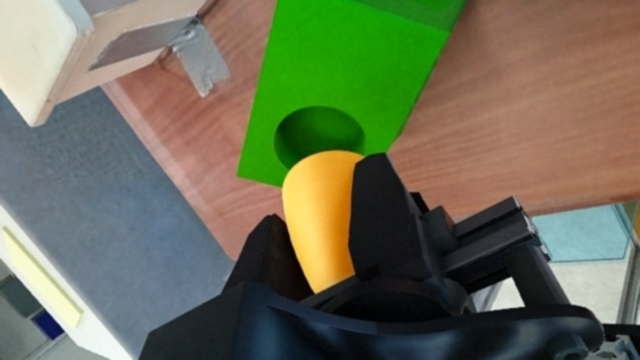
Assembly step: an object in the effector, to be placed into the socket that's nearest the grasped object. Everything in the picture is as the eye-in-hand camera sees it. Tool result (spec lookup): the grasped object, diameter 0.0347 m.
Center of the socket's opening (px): x=319, y=145
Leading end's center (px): x=333, y=189
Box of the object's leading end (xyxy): [282, 149, 384, 223]
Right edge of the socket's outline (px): x=366, y=147
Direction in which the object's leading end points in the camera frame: [-0.06, -0.67, 0.74]
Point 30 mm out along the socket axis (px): x=316, y=198
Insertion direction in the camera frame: [0.04, -0.66, 0.75]
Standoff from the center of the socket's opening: 28 mm
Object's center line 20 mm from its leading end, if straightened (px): x=332, y=233
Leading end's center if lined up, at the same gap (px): x=316, y=194
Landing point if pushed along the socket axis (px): x=335, y=140
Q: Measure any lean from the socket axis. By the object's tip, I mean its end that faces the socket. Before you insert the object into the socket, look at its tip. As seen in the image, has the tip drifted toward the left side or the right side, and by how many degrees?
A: The left side, 6 degrees
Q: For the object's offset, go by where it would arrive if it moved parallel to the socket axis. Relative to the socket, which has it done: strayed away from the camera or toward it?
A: toward
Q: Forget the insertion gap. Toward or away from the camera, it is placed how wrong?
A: Too much toward the camera
